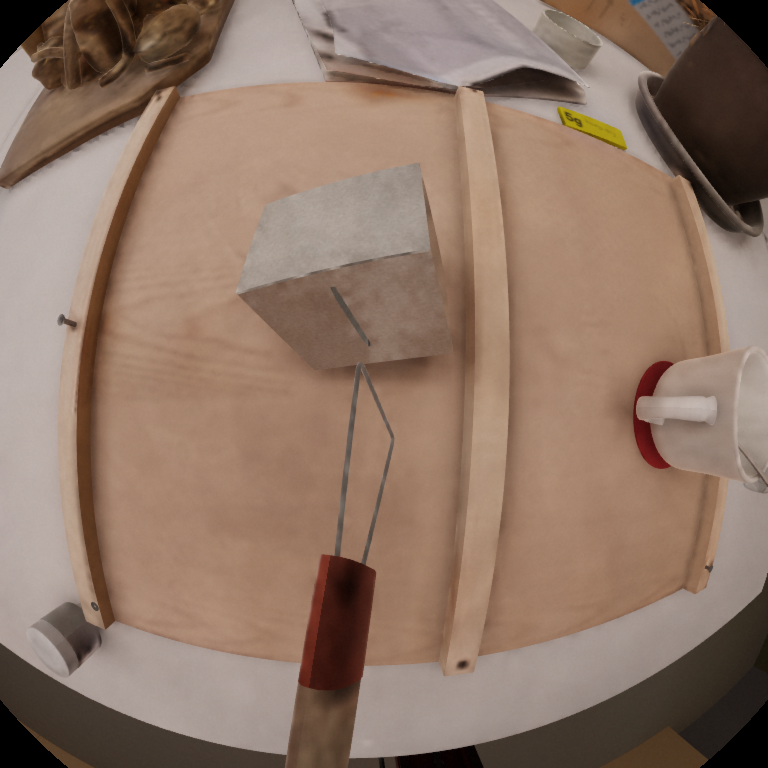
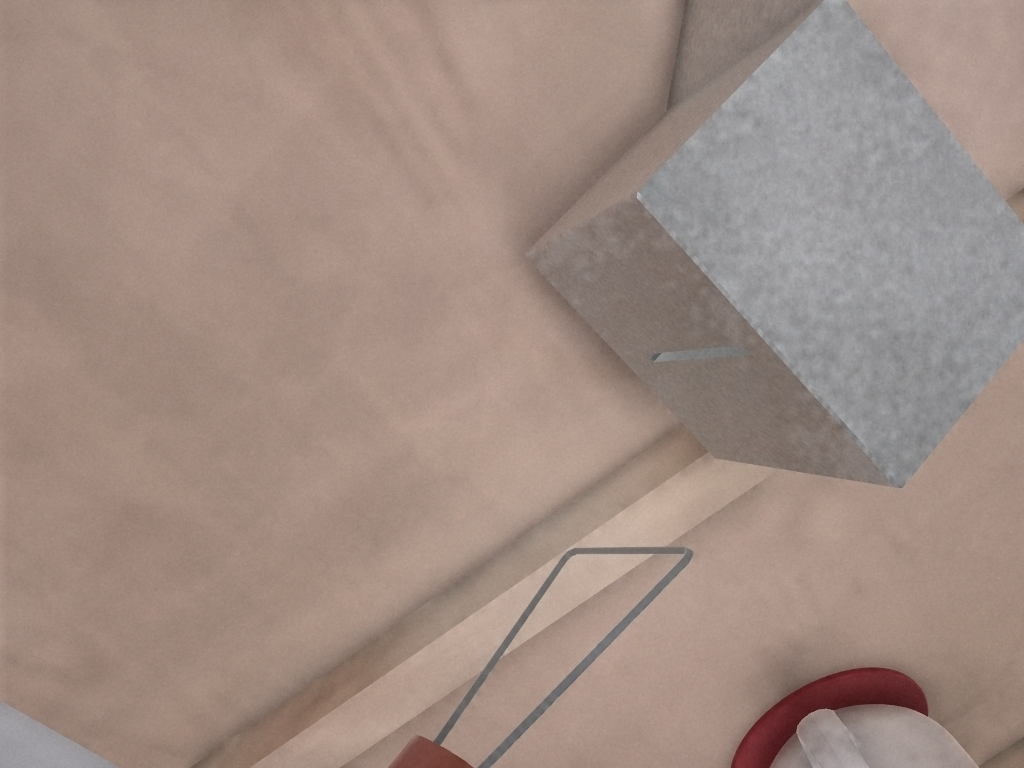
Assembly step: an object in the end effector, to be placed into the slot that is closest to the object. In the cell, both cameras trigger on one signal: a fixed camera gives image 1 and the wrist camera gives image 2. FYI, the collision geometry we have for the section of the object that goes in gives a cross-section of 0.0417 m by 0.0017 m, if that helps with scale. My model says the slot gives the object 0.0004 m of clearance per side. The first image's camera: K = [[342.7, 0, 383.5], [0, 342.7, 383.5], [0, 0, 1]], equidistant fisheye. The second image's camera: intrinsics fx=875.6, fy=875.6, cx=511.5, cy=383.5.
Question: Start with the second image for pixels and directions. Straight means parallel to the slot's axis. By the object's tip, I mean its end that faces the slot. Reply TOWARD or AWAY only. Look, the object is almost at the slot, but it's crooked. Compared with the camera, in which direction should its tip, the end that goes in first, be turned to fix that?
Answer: TOWARD
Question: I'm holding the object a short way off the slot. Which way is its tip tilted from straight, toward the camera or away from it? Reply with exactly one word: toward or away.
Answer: away
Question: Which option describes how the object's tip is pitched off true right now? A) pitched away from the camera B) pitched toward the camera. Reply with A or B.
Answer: A
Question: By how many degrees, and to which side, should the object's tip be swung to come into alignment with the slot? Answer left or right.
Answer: 2 degrees, right
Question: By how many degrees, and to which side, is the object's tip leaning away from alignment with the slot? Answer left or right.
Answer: 2 degrees, left
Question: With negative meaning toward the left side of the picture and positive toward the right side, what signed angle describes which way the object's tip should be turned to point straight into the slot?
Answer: +2°
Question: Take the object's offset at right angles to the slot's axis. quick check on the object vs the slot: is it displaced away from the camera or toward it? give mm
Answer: toward the camera, 2.9 mm
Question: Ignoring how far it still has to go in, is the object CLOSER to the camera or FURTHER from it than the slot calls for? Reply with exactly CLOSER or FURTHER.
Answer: CLOSER
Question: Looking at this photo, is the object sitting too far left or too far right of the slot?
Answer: It's sitting too far right.
